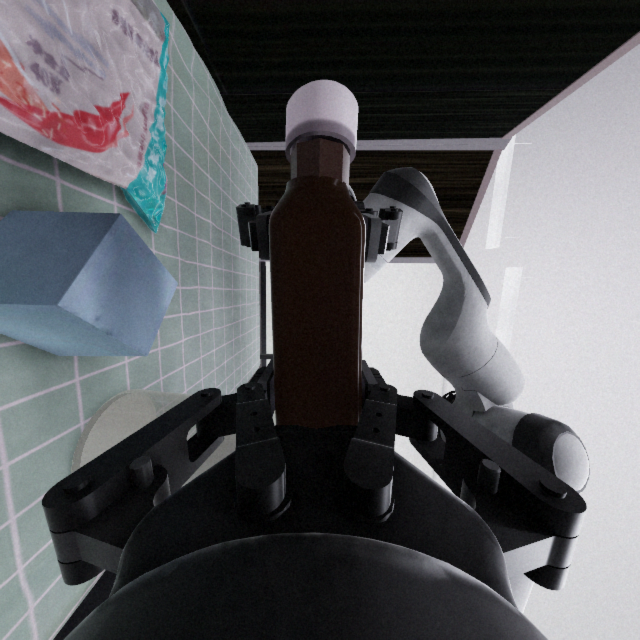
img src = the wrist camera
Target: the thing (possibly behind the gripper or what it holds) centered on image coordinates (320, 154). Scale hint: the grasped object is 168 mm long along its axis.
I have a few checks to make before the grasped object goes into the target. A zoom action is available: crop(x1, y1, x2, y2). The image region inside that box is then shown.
crop(190, 40, 510, 360)
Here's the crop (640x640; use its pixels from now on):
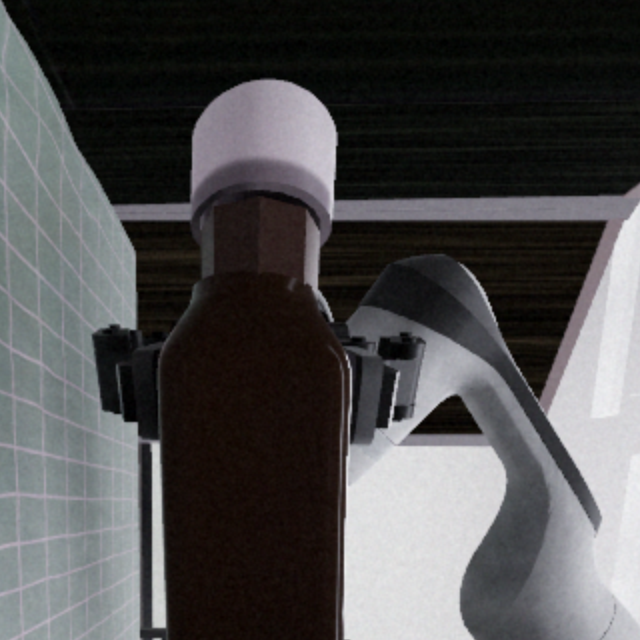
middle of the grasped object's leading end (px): x=260, y=230
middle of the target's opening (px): x=260, y=229
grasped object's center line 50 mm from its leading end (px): x=258, y=431
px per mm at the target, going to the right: 3.8
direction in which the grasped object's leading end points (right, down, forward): [0.01, -0.98, -0.19]
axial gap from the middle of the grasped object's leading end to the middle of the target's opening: 2.1 mm
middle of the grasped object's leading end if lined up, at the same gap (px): x=260, y=237
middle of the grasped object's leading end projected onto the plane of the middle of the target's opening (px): x=260, y=221
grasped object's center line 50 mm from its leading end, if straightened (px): x=256, y=430

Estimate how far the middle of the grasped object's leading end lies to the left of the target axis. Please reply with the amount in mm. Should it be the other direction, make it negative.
0.1

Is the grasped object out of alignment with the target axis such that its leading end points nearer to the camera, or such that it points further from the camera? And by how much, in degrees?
nearer, 3°

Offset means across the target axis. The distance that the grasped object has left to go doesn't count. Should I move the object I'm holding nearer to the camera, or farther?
I should move it farther.

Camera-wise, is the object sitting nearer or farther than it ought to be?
nearer

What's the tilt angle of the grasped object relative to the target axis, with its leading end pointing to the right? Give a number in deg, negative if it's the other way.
-1
